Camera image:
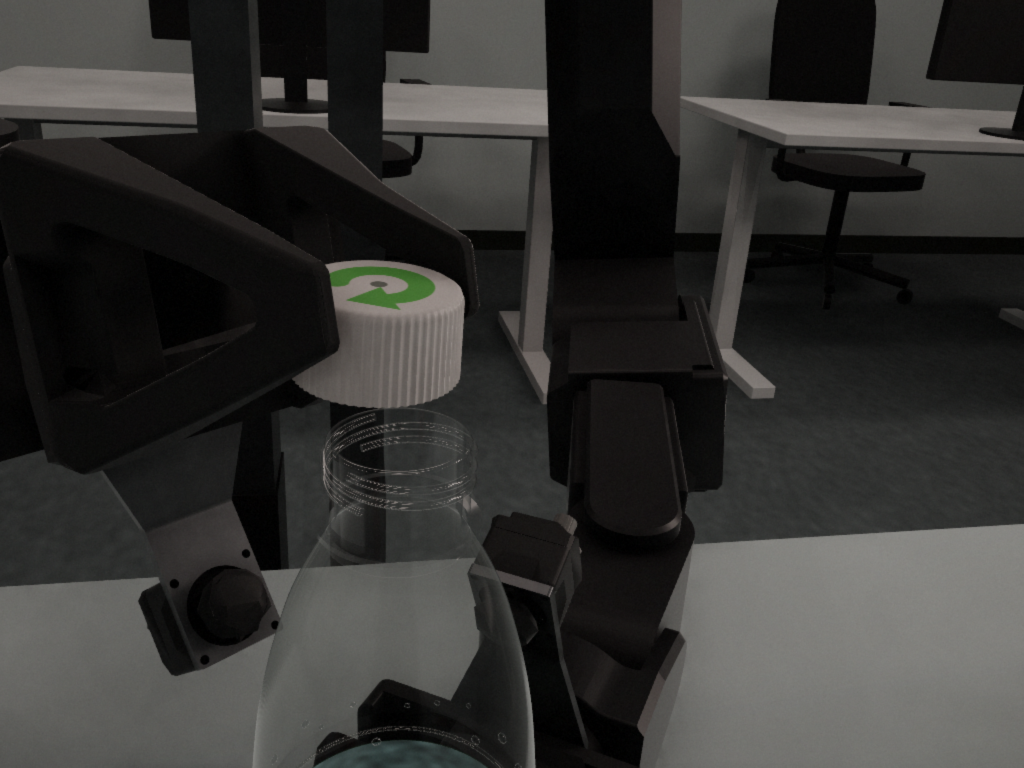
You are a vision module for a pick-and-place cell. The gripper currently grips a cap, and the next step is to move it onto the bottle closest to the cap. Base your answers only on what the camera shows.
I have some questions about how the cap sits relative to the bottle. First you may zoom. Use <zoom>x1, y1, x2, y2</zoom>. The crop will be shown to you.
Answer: <zoom>170, 230, 470, 530</zoom>
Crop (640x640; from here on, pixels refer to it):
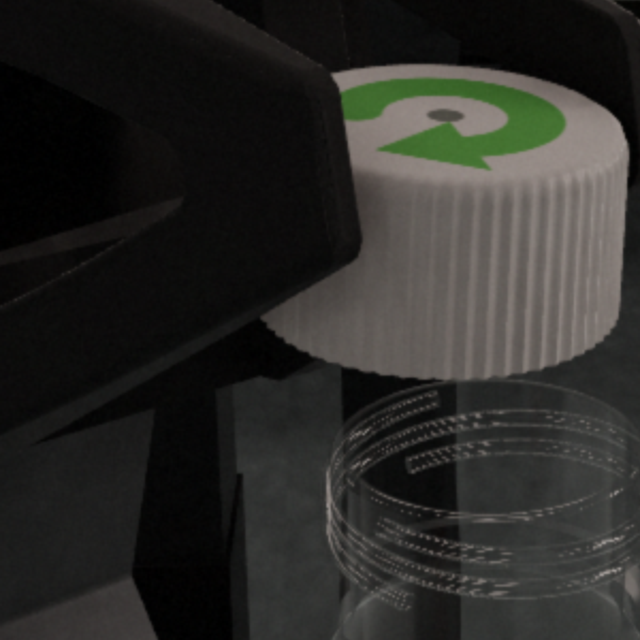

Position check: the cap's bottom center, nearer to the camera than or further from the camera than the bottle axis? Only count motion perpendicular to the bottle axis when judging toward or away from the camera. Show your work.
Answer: Bottom at (439, 299), bottle at (490, 442)
Gap along the axis ≈ 10.2 mm
Pushed straight on, it lands at (439, 403)
Its miss has a component of 39.3 px further from the camera
Scale that way ≈ 5.1 px/mm
Offset = 39.3 / 5.1 = 7.7 mm
Answer: Further

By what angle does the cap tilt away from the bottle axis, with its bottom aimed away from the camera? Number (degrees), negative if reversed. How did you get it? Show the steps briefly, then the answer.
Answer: Bottom at (439, 299)
10 mm back along its center line: (443, 193)
If it were straight, that would be at (440, 192)
The difference has a component of 0.9 px nearer to the camera
At about 4.0 px/mm, that's 0.9 / 4.0 = 0.2 mm
Its back end leans asin(0.2 / 10) = 1° that way, so its bottom points further from the camera
Answer: 1

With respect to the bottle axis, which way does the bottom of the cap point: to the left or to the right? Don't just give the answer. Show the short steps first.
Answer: Bottom at (439, 299)
10 mm back along its center line: (443, 193)
If it were straight, that would be at (440, 192)
The difference has a component of 3.1 px to the right
At about 11.79 px/mm, that's 3.1 / 11.79 = 0.3 mm
Its back end leans asin(0.3 / 10) = 2° that way, so its bottom points to the left
Answer: Left
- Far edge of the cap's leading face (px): (442, 231)
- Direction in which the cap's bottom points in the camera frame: [-0.09, 0.90, 0.42]
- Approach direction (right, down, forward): [-0.06, 0.91, 0.40]
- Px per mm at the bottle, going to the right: 11.6
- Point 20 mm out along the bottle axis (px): (493, 227)
